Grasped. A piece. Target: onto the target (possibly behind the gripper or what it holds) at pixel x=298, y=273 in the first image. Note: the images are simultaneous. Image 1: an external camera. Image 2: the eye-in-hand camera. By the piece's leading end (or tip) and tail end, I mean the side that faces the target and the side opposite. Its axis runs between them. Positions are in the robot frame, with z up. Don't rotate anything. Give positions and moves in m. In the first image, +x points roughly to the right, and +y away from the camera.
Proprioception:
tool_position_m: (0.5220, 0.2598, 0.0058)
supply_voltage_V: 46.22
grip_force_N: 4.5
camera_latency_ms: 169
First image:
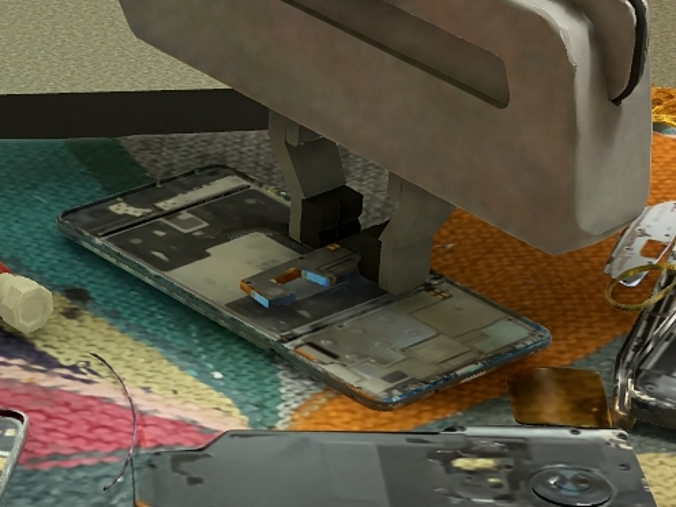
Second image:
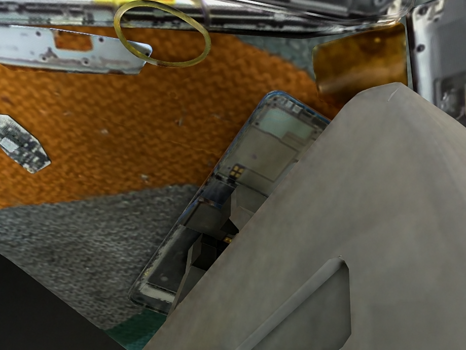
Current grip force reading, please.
4.5 N
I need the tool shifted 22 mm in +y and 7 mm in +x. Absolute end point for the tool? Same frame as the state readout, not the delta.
(0.5290, 0.2818, 0.0058)
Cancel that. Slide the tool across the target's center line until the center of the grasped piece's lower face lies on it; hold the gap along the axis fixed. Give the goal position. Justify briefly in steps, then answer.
Now at (0.5220, 0.2598, 0.0058)
Move by (-0.0102, 0.0014, 0.0000)
x: 0.5220 - 0.0102 = 0.5118
y: 0.2598 + 0.0014 = 0.2612
z: 0.0058 + 0.0000 = 0.0058
Final answer: (0.5118, 0.2612, 0.0058)
